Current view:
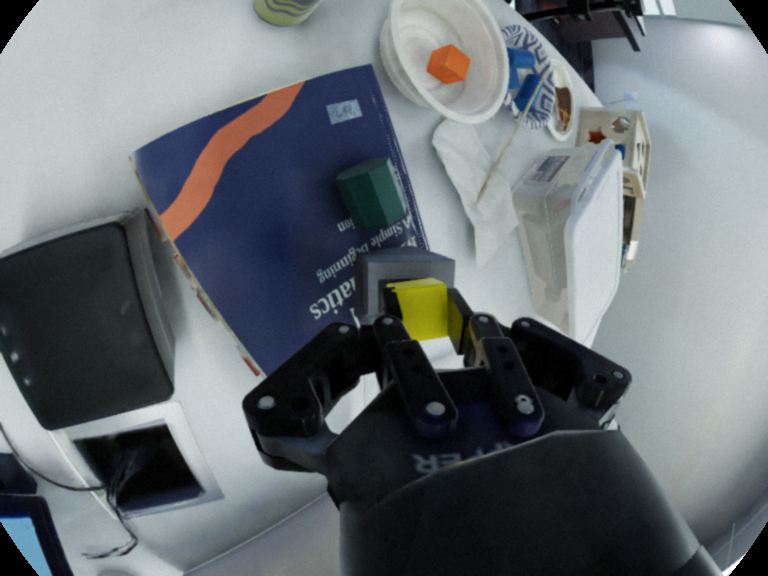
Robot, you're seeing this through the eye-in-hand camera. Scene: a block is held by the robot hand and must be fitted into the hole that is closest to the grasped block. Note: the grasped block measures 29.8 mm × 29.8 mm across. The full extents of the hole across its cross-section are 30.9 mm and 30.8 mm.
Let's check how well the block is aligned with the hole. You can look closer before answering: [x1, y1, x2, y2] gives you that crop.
[360, 230, 470, 340]
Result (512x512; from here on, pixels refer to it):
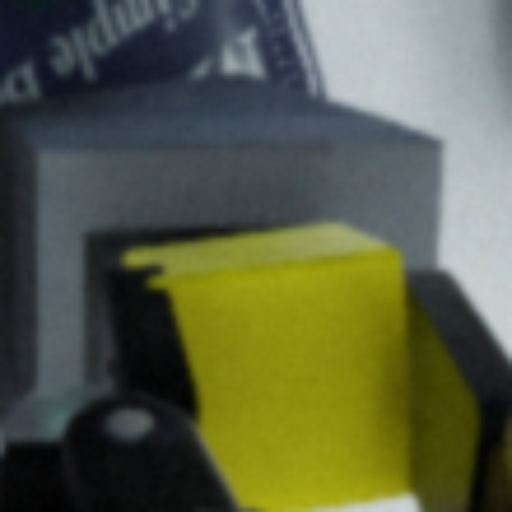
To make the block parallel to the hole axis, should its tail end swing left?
No
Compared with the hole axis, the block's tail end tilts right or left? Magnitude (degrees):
Left, 5°
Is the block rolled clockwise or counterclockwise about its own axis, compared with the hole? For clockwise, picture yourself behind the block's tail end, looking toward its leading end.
Counterclockwise
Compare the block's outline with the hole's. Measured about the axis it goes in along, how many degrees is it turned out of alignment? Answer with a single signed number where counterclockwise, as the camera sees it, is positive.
+7 degrees
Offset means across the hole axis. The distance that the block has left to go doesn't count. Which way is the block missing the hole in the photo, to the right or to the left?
It's missing it to the right.
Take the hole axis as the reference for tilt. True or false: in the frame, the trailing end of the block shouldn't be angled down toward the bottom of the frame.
False
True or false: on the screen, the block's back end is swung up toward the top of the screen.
True
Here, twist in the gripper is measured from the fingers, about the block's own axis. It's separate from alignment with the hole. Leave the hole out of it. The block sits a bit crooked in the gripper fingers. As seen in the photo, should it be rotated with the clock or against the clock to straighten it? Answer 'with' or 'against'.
with
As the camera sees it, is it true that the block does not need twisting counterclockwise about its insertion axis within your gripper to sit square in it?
Yes
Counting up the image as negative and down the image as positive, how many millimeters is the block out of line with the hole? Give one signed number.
-3.2 mm
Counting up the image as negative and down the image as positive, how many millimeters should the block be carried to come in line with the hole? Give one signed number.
+3.2 mm
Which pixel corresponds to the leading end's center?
(245, 344)
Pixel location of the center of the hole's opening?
(188, 330)
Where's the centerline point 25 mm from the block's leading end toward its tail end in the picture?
(281, 384)
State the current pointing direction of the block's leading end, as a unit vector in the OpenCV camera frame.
[-0.08, -0.13, 0.99]
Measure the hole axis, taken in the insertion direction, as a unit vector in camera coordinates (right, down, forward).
[-0.17, -0.23, 0.96]
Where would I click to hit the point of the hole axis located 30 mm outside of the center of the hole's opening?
(238, 394)
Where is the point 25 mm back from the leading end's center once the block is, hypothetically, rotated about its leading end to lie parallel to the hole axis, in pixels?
(298, 404)
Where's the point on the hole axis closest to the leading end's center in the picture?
(218, 368)
